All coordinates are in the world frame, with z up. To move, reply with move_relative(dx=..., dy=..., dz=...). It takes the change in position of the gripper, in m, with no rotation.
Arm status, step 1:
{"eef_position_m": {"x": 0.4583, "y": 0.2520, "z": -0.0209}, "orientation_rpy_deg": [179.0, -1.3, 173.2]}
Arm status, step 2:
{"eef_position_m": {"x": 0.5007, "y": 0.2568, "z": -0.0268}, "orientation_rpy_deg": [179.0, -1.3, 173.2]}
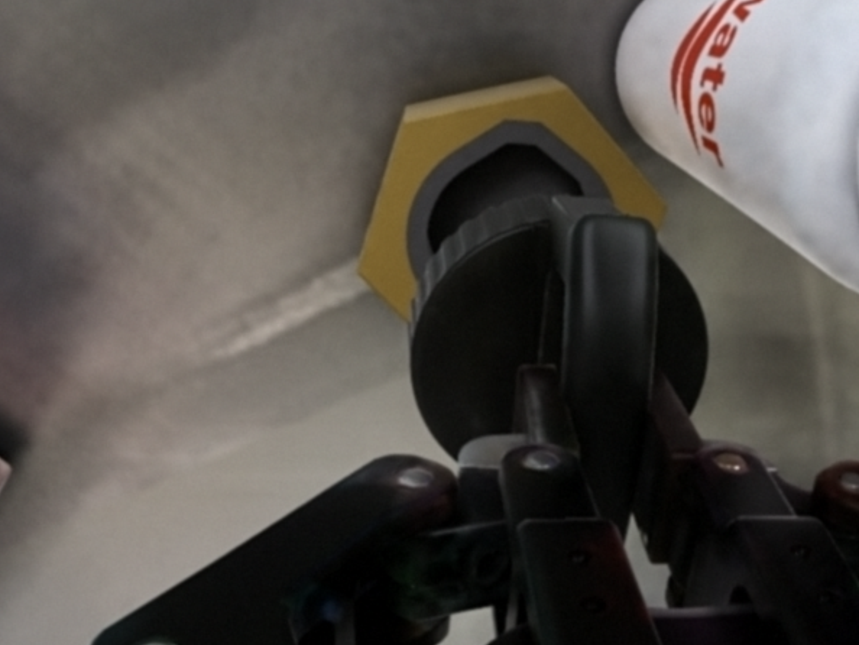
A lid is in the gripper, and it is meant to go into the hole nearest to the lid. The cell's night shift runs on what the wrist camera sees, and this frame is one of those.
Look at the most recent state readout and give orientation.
[179.0, -1.3, 173.2]
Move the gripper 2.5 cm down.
move_relative(dx=0.0000, dy=0.0000, dz=-0.0250)
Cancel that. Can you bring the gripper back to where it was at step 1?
move_relative(dx=-0.0424, dy=-0.0048, dz=0.0059)
